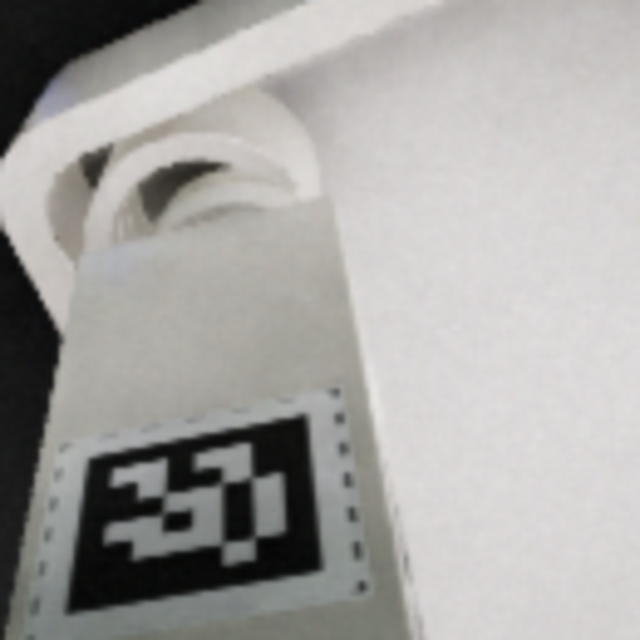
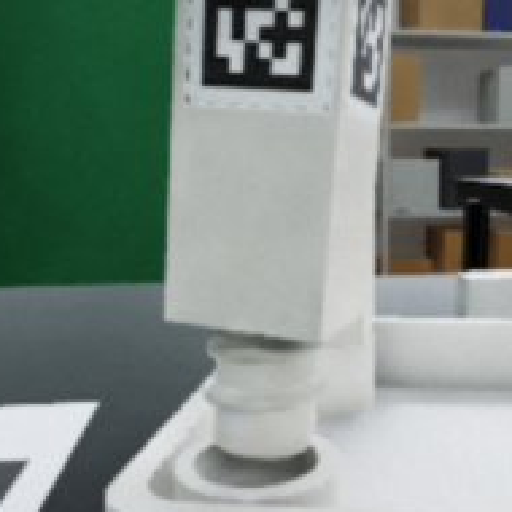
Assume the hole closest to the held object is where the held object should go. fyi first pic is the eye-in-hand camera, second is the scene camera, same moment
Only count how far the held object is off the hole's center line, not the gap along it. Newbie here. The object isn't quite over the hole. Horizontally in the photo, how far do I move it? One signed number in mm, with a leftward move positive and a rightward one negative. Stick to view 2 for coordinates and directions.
+1 mm

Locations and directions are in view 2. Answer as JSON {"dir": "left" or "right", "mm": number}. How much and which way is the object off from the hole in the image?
{"dir": "right", "mm": 1}

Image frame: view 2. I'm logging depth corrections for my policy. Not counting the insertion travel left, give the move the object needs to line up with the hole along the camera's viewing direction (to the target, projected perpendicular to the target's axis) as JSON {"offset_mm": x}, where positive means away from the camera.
{"offset_mm": -5}

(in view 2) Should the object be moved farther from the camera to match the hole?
No

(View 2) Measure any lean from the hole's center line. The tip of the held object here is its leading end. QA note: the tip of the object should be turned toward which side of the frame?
Right

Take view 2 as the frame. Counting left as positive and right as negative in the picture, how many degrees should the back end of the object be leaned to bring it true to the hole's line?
5°

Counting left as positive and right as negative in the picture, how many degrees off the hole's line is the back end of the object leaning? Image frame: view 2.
-5°
